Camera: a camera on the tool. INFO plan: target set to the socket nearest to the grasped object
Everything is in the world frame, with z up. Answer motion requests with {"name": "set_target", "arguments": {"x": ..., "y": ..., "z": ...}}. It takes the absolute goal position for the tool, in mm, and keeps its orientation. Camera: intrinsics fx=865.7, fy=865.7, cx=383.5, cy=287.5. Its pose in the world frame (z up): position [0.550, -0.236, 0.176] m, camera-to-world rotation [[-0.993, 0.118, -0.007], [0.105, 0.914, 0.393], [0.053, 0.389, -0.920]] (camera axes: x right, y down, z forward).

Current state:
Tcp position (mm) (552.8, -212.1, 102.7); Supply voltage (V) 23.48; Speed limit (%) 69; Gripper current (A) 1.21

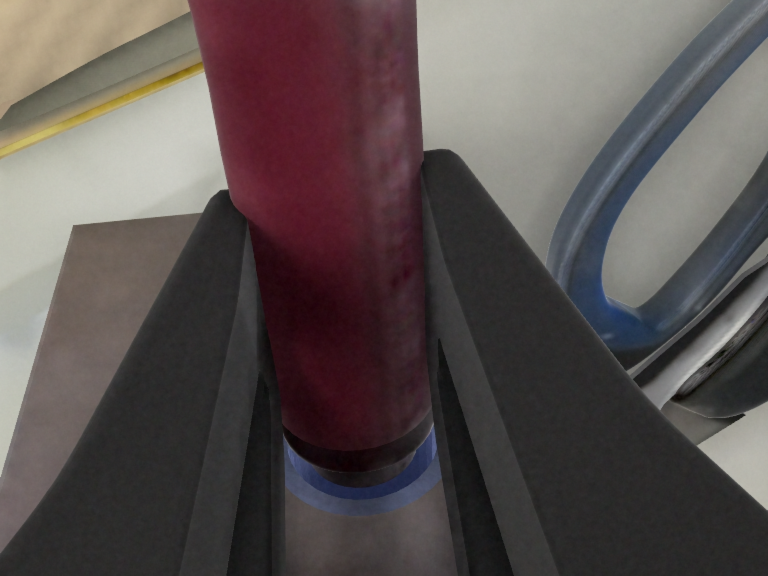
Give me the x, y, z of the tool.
(552.8, -212.1, 102.7)
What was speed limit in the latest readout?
69%
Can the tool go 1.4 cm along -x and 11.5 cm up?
{"name": "set_target", "arguments": {"x": 538.8, "y": -212.1, "z": 217.7}}
